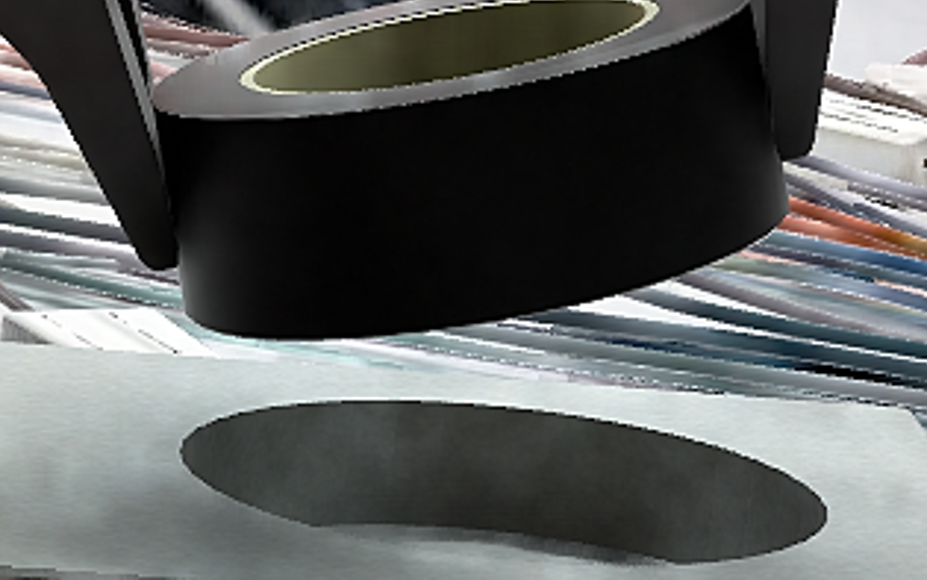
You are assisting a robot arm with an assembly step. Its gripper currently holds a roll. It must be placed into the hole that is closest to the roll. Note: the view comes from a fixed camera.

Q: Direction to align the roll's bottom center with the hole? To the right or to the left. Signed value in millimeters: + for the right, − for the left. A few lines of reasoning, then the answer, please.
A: Bottom at (487, 260), hole at (503, 479)
Gap along the axis ≈ 20.7 mm
Pushed straight in, it lands at (465, 475)
Its miss has a component of 38.1 px to the left
Scale that way ≈ 10.66 px/mm
Offset = 38.1 / 10.66 = 3.6 mm
Answer: 3.6
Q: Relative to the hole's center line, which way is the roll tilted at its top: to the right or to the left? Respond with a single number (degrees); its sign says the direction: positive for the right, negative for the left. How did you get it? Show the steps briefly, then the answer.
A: Bottom at (487, 260)
20 mm back along its center line: (450, 52)
If it were straight, that would be at (508, 50)
The difference has a component of 57.0 px to the left
At about 10.76 px/mm, that's 57.0 / 10.76 = 5.3 mm
Its top leans asin(5.3 / 20) = 15° that way, so its bottom points to the right
Answer: -15
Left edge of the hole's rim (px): (180, 446)
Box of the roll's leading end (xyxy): [187, 183, 790, 343]
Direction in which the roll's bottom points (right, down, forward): [0.17, 0.97, 0.14]
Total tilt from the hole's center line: 15°
